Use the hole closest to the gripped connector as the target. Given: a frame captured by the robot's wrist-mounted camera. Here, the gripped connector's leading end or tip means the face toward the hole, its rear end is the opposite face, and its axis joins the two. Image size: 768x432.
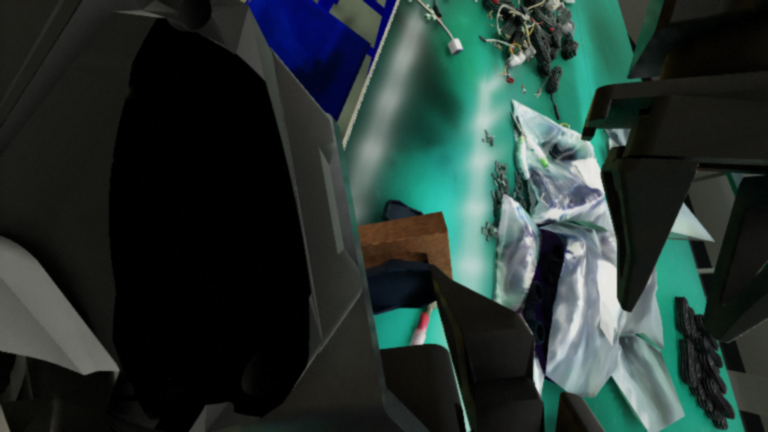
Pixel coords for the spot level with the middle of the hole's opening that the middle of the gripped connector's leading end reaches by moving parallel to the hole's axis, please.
x=394, y=265

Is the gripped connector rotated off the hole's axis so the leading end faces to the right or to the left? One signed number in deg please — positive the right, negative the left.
3

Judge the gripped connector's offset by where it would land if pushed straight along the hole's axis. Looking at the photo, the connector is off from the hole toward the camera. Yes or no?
Yes

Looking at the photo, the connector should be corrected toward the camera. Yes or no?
No

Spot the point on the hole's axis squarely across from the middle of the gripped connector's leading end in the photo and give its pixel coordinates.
x=391, y=277

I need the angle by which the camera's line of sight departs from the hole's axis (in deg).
51

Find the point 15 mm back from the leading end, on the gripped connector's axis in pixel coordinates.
x=394, y=284

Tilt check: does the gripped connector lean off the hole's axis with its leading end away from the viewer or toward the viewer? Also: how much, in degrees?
23 degrees away

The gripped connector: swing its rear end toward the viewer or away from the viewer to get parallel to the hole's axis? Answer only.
Away

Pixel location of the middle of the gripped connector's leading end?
x=395, y=273

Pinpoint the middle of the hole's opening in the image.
x=391, y=269

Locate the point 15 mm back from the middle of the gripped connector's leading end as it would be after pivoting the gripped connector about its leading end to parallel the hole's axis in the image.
x=395, y=291

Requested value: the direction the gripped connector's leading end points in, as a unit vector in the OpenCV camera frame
[0.08, -0.26, 0.96]

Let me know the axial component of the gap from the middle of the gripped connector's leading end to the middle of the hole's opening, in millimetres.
7.0
